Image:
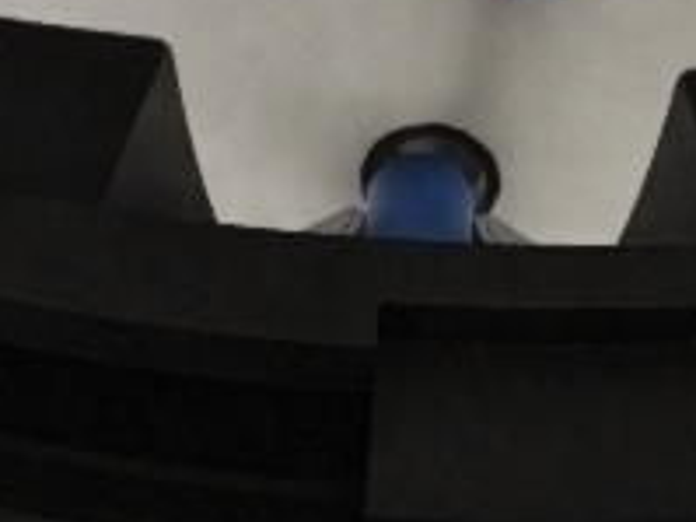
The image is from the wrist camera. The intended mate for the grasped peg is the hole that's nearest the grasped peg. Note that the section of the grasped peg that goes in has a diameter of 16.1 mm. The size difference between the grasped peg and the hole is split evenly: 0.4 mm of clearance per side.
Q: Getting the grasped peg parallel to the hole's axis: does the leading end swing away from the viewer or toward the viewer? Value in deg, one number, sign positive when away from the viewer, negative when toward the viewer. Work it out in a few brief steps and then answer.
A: Leading end at (419, 199)
10 mm back along its center line: (418, 223)
If it were straight, that would be at (418, 233)
The difference has a component of 9.5 px toward the viewer
At about 5.53 px/mm, that's 9.5 / 5.53 = 1.7 mm
Its tail end leans asin(1.7 / 10) = 10° that way, so its leading end points away from the viewer
Final answer: -10

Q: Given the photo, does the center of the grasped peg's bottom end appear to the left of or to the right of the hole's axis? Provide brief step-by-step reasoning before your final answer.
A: Leading end at (419, 199), hole at (431, 183)
Gap along the axis ≈ 4.7 mm
Pushed straight in, it lands at (420, 184)
Its miss has a component of 10.5 px to the left
Scale that way ≈ 6.38 px/mm
Offset = 10.5 / 6.38 = 1.6 mm
Final answer: Left
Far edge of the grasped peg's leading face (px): (417, 245)
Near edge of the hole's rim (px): (433, 136)
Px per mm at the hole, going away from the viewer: 5.3
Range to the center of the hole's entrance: 19.1 cm
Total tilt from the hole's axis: 10 degrees
